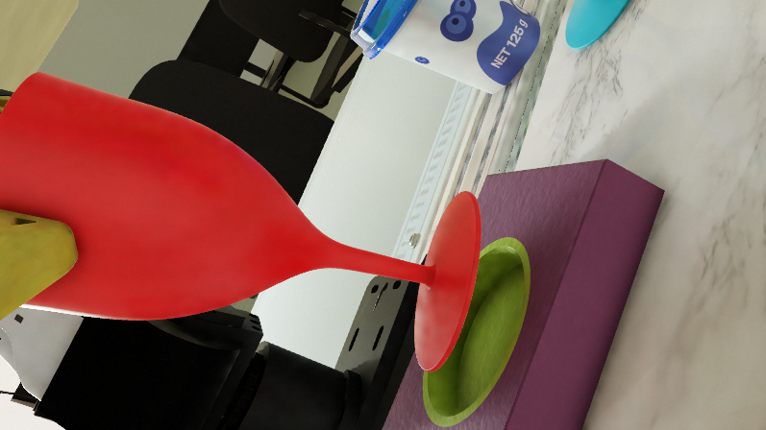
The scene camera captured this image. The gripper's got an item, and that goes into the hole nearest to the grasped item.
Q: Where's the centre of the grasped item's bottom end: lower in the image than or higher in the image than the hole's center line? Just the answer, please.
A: higher

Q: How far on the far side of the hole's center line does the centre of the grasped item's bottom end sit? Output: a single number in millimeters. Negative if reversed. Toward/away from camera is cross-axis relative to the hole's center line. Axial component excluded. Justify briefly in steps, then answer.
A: Leading end at [448, 279], hole at [473, 327]
Gap along the axis ≈ 25.3 mm
Pushed straight in, it lands at [498, 302]
Its miss has a component of 13.1 px closer to the camera
Scale that way ≈ 0.96 px/mm
Offset = 13.1 / 0.96 = 13.6 mm
Final answer: -13.6

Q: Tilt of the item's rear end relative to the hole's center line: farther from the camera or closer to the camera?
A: farther
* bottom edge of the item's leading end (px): [426, 370]
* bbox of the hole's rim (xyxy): [427, 246, 524, 416]
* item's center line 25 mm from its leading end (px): [390, 267]
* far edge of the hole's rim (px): [443, 313]
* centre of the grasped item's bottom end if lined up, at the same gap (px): [423, 306]
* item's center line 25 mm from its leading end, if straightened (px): [395, 256]
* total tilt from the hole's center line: 12°
